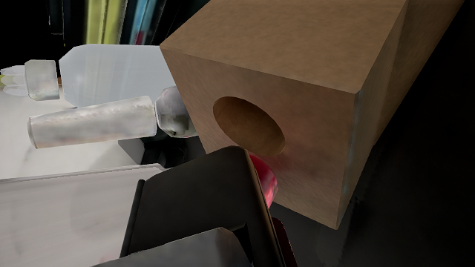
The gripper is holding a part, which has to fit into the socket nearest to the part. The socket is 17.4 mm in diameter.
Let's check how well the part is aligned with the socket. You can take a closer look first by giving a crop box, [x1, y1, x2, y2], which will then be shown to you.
[150, 47, 370, 267]
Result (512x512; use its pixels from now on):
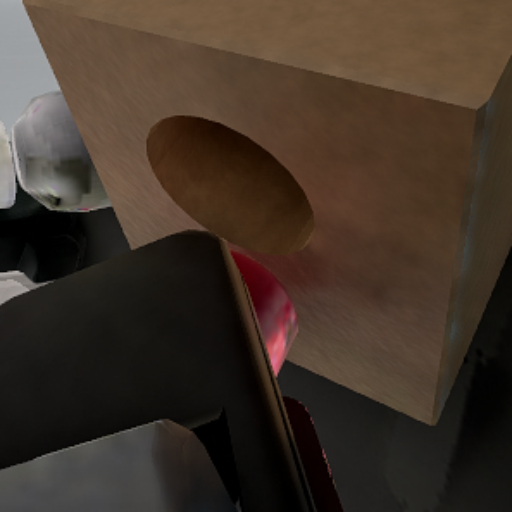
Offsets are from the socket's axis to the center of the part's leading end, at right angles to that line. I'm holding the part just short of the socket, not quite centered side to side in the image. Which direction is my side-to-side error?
Rightward.
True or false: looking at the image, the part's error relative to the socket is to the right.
True
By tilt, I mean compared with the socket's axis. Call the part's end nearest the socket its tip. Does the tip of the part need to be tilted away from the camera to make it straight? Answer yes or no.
no
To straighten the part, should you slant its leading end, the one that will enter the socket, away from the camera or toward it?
toward
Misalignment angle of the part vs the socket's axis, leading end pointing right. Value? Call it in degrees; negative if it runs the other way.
3.2
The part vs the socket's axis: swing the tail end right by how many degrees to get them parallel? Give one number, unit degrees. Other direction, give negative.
3.2
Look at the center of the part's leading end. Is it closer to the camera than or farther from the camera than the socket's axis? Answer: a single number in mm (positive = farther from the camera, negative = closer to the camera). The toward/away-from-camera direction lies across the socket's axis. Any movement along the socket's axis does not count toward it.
9.5
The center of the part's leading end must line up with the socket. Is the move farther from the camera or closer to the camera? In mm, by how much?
Closer, 9.5 mm
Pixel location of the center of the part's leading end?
[243, 290]
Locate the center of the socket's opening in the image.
[226, 189]
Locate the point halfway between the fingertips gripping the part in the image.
[161, 376]
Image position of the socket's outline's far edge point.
[205, 228]
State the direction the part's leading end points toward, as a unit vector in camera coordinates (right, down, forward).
[0.53, -0.60, 0.60]
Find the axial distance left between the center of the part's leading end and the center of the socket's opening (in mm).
2.9 mm
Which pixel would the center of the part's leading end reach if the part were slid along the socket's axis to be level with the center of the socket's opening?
[257, 268]
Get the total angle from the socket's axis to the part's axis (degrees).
9.1 degrees
